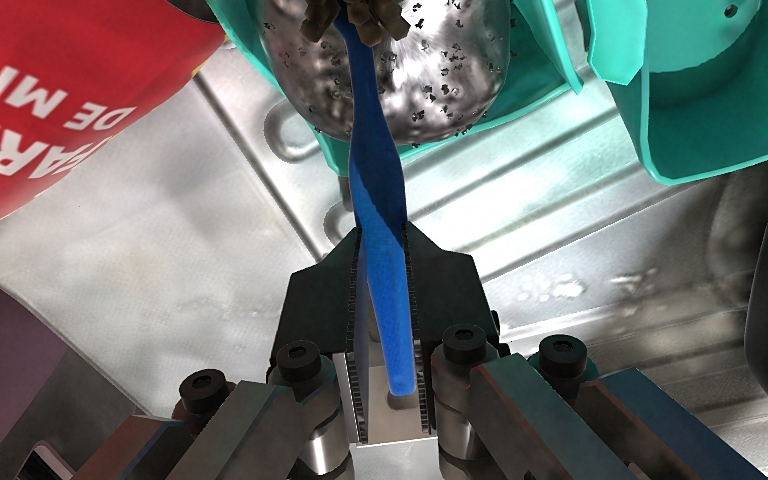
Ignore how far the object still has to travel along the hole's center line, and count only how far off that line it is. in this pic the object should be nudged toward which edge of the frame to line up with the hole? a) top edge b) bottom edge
a
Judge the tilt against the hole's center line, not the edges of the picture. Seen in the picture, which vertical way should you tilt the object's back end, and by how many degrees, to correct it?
Down, 25.9°
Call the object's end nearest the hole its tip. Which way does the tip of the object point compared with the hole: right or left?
Right
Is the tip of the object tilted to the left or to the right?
The tip is tilted to the right.
